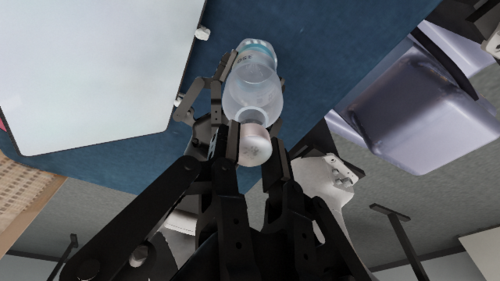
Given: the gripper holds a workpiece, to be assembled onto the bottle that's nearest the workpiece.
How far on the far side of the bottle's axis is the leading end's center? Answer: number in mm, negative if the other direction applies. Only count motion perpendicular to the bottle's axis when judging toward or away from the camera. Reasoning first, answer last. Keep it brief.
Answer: Leading end at (249,139), bottle at (251,120)
Gap along the axis ≈ 34.3 mm
Pushed straight on, it lands at (251,112)
Its miss has a component of 7.9 px nearer to the camera
Scale that way ≈ 0.89 px/mm
Offset = 7.9 / 0.89 = 8.9 mm
=> -8.9
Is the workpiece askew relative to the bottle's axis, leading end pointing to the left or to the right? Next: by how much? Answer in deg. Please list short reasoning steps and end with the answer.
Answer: Leading end at (249,139)
10 mm back along its center line: (250,147)
If it were straight, that would be at (249,148)
The difference has a component of 1.5 px to the right
At about 1.39 px/mm, that's 1.5 / 1.39 = 1.1 mm
Its tail end leans asin(1.1 / 10) = 6° that way, so its leading end points to the left
=> Left, 6°
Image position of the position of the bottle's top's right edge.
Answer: (268,121)
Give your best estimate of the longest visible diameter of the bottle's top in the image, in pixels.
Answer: 34 px
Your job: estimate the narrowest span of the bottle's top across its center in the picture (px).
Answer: 26 px
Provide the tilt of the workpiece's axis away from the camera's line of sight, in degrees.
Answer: 39°
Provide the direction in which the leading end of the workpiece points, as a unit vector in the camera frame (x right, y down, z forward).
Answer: [-0.07, -0.63, 0.78]
